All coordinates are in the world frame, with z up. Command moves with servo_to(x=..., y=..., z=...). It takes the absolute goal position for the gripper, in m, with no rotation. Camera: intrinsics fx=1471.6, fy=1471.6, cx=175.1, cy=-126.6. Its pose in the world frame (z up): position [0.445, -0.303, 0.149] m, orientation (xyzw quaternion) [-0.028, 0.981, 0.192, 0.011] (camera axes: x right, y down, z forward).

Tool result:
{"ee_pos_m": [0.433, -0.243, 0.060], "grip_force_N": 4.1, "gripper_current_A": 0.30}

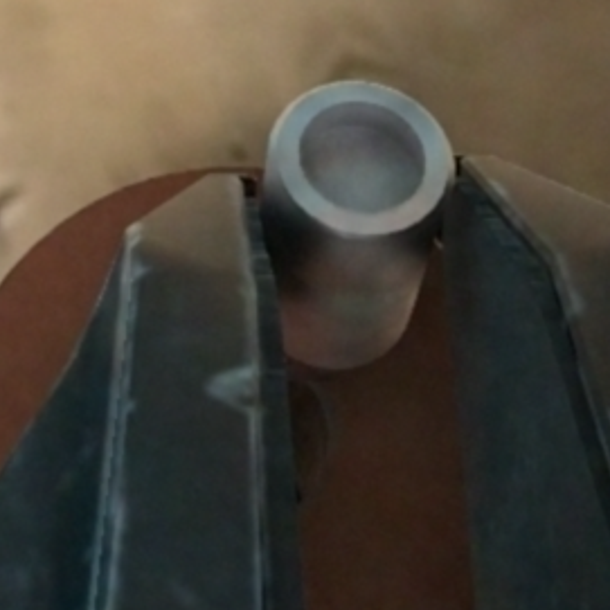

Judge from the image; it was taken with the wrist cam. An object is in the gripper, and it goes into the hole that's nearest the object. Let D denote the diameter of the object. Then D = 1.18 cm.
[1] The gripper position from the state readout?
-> [0.433, -0.243, 0.060]
